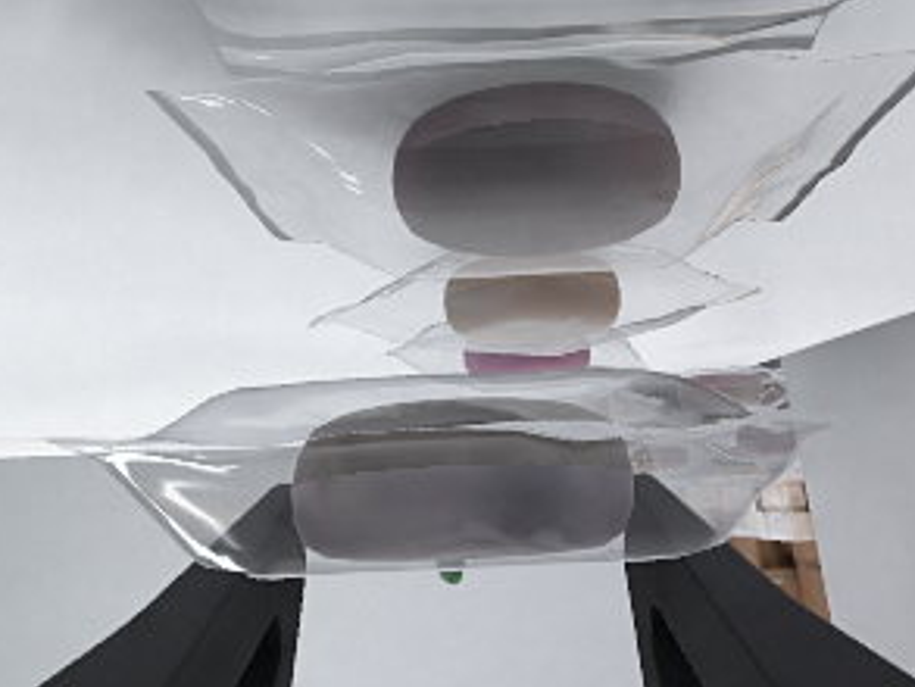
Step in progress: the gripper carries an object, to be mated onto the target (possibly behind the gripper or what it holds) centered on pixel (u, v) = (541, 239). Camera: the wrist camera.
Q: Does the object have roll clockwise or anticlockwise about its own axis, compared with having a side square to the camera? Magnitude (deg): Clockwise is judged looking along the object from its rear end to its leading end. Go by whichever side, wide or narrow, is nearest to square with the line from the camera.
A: anticlockwise, 2°
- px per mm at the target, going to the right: 7.1
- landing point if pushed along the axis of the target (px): (455, 242)
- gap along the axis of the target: 22 mm
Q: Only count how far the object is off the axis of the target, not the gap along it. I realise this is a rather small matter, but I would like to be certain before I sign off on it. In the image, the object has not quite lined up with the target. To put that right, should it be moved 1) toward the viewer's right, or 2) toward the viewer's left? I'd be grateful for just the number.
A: 1
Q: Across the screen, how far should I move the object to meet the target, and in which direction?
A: 12 mm to the right
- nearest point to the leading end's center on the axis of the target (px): (553, 403)
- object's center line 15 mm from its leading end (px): (464, 537)
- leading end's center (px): (460, 407)
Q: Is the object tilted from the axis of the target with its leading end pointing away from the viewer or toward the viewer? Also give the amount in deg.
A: away, 4°
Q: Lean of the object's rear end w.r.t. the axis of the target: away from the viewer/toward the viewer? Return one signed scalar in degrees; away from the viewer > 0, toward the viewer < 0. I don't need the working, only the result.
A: -4
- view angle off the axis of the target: 74°
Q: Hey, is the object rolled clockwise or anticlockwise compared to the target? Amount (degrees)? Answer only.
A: clockwise, 1°
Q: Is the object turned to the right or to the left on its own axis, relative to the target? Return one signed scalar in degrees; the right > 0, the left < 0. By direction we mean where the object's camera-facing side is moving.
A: +1
